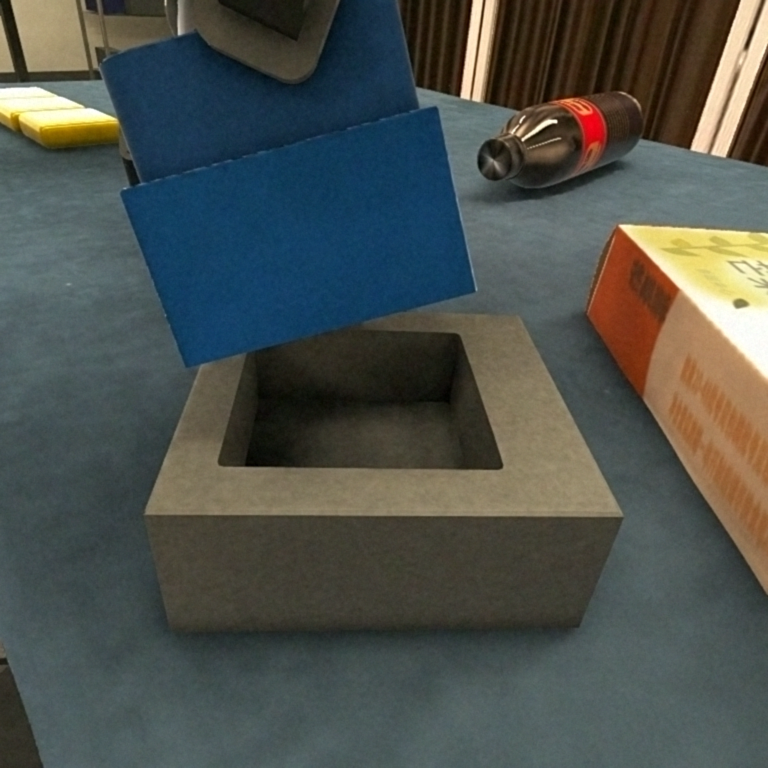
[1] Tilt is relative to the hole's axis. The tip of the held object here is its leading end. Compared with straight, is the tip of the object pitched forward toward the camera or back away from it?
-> The tip is pitched forward toward the camera.

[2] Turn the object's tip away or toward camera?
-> away

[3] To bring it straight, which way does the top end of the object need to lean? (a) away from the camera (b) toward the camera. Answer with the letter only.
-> b

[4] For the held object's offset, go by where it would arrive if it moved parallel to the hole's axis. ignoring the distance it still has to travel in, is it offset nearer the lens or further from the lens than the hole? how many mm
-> further from the lens, 8.4 mm

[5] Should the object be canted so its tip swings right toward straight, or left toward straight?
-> Left

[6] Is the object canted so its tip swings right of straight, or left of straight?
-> Right

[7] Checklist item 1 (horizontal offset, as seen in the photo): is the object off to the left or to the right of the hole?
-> Left

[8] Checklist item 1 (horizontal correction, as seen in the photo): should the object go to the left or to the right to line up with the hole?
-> Right
